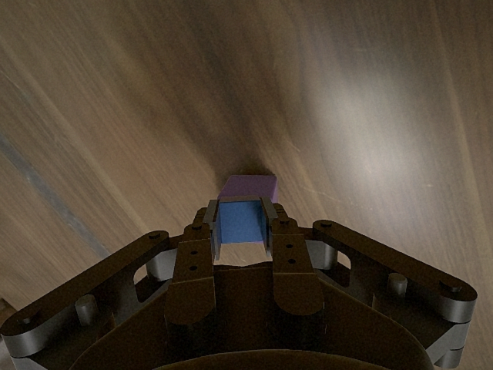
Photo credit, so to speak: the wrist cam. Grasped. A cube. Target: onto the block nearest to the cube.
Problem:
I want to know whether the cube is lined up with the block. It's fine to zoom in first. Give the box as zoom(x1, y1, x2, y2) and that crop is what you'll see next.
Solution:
zoom(180, 140, 310, 270)
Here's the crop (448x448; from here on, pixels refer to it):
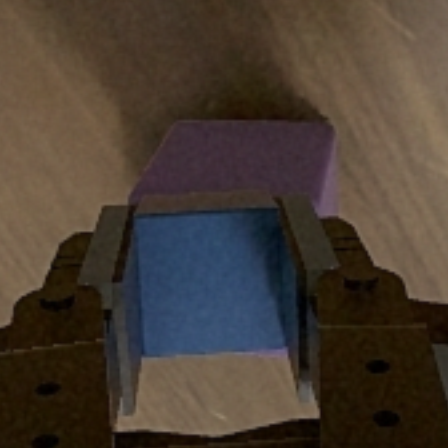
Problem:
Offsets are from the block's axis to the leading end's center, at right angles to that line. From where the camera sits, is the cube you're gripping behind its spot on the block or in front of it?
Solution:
In front
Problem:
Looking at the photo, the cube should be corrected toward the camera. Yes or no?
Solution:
No
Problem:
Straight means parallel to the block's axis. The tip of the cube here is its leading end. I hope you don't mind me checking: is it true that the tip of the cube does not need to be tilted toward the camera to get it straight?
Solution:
No
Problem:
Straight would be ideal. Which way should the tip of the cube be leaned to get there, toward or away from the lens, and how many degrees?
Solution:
Toward the lens, 25°
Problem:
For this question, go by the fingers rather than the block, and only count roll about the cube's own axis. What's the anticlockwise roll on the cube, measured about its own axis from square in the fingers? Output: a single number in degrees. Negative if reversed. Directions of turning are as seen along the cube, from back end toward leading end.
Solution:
0
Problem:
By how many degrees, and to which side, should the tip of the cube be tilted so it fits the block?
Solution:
6° to the right
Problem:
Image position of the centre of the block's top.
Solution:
(225, 281)
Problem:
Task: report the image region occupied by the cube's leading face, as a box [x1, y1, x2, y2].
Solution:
[142, 188, 273, 318]
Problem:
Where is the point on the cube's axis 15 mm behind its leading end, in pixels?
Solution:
(209, 270)
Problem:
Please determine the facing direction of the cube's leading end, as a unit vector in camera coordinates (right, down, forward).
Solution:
[-0.04, -0.09, 1.00]
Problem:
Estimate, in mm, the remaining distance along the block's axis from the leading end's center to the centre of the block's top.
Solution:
9.8 mm
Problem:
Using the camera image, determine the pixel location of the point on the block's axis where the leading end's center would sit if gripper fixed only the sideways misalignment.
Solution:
(216, 308)
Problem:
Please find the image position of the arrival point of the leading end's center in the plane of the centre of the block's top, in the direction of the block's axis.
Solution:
(218, 228)
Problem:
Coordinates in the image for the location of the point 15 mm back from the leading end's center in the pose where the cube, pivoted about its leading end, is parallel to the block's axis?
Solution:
(190, 297)
